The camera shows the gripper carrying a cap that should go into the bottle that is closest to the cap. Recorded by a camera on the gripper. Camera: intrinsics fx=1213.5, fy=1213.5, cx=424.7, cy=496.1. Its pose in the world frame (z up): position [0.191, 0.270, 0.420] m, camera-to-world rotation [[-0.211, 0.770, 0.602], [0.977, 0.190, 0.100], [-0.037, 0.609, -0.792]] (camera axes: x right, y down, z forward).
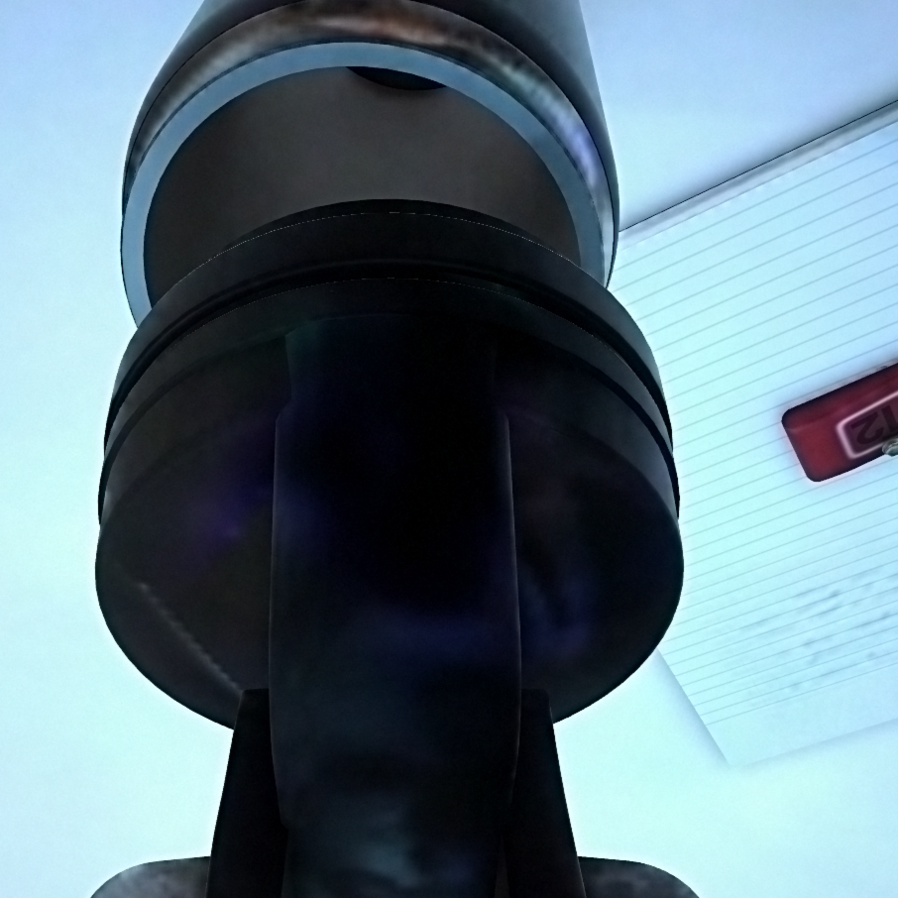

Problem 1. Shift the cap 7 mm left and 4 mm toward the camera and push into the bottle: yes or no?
No. Tilt the cap's tail end 5° left and 10° toward the camera, pivoting on its leading end. Then make that move, and slide it straight in.
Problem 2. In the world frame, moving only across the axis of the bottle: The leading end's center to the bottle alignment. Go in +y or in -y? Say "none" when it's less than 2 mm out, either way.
-y
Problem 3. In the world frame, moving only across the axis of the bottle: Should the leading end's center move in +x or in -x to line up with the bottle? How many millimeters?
-x, 4 mm
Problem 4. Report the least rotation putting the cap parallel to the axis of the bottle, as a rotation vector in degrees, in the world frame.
[6, -9, 0]
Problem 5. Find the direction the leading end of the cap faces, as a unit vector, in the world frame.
[-0.16, -0.10, -0.98]
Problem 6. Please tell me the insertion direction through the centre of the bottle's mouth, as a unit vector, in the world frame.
[0.00, 0.00, -1.00]
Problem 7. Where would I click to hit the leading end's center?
(389, 401)
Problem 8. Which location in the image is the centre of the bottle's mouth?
(361, 285)
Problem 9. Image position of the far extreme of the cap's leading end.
(363, 551)
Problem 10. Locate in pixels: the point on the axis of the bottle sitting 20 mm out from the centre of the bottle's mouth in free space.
(351, 349)
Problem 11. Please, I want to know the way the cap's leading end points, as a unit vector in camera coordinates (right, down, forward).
[-0.03, -0.74, 0.67]
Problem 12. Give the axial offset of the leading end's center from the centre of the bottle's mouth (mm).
26 mm
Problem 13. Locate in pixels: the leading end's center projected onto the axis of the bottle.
(347, 370)
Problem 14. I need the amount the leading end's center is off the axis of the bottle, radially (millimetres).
8 mm
